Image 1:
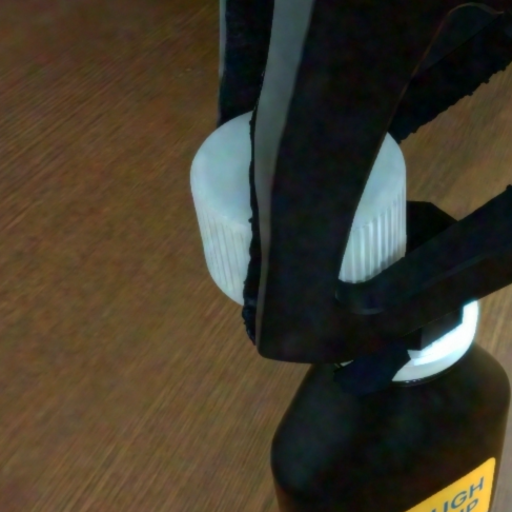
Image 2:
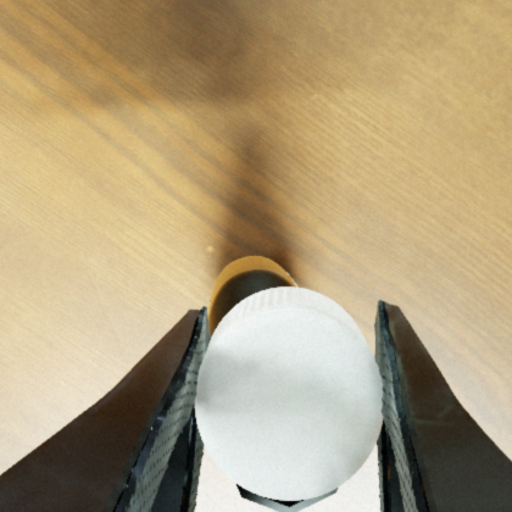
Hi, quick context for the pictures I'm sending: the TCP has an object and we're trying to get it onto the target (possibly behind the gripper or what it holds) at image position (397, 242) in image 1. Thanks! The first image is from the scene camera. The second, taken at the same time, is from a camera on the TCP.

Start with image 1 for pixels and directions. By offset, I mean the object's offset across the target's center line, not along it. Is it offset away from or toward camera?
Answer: Toward
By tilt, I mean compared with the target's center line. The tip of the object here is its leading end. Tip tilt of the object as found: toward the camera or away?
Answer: As found, the tip is tilted 5° away from the camera.
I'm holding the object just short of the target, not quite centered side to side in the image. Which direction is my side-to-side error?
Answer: Leftward.
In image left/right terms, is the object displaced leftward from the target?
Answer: Yes
